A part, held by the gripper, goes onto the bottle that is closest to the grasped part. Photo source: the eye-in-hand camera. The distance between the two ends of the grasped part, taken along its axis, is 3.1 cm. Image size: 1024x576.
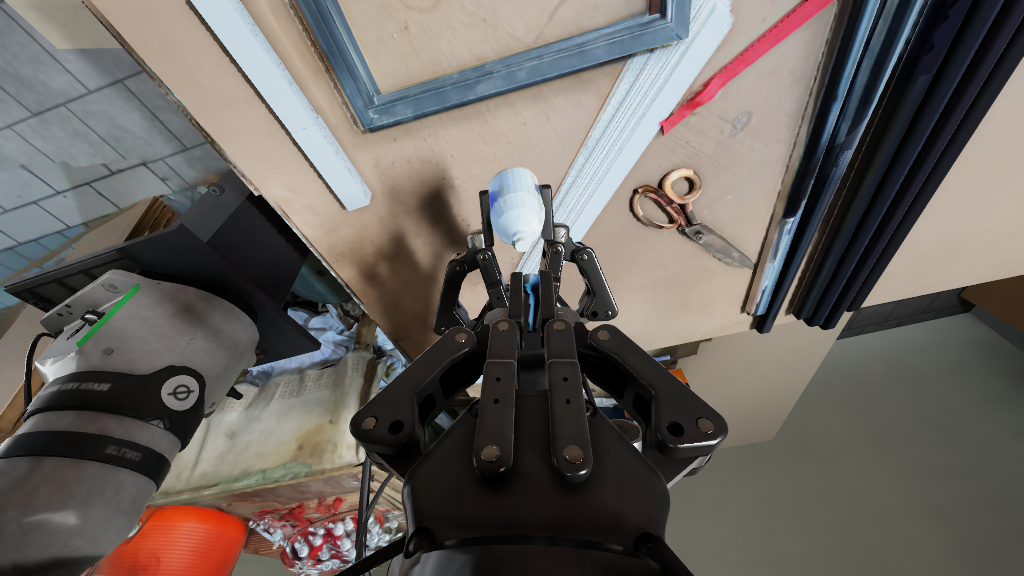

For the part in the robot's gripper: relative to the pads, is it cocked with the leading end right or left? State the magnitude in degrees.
3 deg right
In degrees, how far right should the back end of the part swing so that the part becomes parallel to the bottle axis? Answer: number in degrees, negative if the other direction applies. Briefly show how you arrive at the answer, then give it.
Leading end at [531, 279]
30 mm back along its center line: [529, 328]
If it were straight, that would be at [538, 321]
The difference has a component of 10.4 px left
At about 1.99 px/mm, that's 10.4 / 1.99 = 5.2 mm
Its back end leans asin(5.2 / 30) = 10° that way, so its leading end points right
Final answer: +10
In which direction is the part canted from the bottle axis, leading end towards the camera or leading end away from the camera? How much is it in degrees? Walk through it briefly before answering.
If it were straight, the part would be seen about 44° from end-on
It's seen about 57° from end-on
Its back end leans 57 - 44 = 13° away from the camera, so its leading end points towards the camera
Final answer: 13 deg towards
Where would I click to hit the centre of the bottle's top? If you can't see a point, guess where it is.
[522, 246]
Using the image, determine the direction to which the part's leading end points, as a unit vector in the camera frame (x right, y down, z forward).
[0.06, -0.85, 0.53]
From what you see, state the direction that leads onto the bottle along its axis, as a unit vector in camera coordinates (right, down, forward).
[-0.08, -0.70, 0.71]
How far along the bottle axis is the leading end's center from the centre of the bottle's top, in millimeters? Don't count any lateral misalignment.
30.9 mm
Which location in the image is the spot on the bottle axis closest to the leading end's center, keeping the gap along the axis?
[528, 280]
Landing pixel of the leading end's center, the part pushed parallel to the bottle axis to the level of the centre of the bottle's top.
[525, 245]
